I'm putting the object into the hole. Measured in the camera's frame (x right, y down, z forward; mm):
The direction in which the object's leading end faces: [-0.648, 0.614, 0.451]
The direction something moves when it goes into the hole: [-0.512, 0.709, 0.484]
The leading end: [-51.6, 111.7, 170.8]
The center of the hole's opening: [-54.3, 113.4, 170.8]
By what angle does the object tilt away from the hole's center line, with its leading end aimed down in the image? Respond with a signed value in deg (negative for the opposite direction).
-1

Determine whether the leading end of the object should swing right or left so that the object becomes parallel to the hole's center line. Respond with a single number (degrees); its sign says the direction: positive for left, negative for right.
-10

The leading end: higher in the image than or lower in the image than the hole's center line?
Higher

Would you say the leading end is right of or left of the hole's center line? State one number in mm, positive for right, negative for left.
2
